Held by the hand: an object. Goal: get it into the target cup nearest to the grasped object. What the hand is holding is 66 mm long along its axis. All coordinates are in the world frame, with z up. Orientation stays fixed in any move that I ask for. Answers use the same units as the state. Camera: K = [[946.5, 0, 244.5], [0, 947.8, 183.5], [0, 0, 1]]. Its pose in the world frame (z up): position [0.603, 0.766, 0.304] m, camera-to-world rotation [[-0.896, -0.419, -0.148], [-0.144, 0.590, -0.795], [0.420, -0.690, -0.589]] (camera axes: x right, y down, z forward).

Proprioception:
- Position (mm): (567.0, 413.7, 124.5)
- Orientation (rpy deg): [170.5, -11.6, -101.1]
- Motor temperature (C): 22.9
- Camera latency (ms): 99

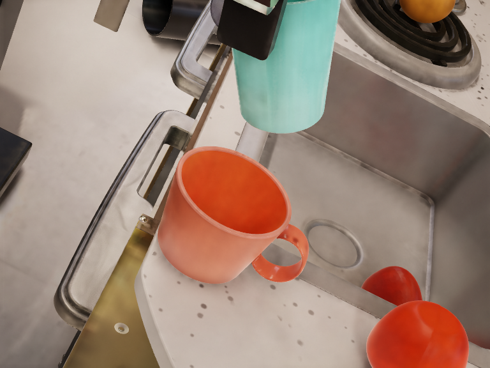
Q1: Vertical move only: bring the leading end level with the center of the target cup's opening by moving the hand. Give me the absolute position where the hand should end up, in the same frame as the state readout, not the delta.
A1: (567.0, 413.7, 78.1)
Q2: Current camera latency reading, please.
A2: 99 ms
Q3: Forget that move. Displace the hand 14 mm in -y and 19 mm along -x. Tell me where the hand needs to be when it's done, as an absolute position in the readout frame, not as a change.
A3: (548.0, 399.7, 124.5)
